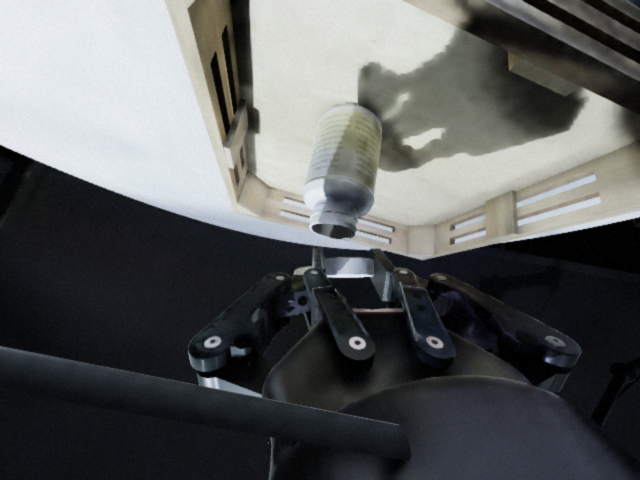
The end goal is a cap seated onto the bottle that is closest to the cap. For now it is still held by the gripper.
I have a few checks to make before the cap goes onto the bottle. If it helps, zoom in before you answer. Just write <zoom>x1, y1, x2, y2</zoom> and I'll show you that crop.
<zoom>270, 170, 440, 340</zoom>
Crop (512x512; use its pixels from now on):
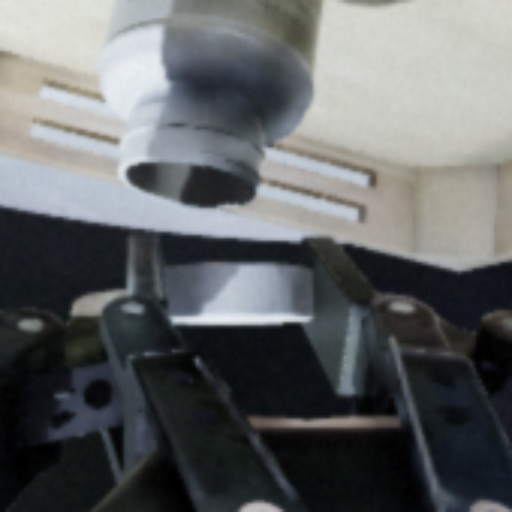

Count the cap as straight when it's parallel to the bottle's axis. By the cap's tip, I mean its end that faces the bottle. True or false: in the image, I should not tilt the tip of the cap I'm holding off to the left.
True

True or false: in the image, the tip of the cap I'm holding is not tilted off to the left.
False

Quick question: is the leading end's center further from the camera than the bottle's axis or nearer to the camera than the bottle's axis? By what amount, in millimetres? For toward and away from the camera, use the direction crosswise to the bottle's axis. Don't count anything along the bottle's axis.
Can't tell exactly from this view: probably between 2.0 mm nearer and 9.0 mm further. I'd look again from closer, or from another side.

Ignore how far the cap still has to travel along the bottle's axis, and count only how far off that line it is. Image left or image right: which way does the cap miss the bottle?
Image right

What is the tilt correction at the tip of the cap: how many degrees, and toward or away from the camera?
5° away from the camera

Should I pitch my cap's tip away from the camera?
Yes.

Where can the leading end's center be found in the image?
(230, 273)

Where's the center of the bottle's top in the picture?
(186, 185)

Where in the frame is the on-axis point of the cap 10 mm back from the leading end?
(230, 314)

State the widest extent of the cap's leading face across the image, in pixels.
166 px

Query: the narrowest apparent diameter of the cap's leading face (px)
19 px

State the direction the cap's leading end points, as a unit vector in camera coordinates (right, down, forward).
[0.00, -0.98, 0.20]

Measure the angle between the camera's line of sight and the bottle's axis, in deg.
71 deg

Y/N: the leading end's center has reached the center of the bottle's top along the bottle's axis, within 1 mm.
No

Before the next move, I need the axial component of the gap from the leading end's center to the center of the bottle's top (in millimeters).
19.5 mm

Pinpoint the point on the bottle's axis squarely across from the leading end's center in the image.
(173, 260)

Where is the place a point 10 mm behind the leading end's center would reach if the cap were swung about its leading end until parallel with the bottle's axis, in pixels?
(223, 313)

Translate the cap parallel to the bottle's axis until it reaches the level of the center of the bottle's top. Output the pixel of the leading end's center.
(241, 197)
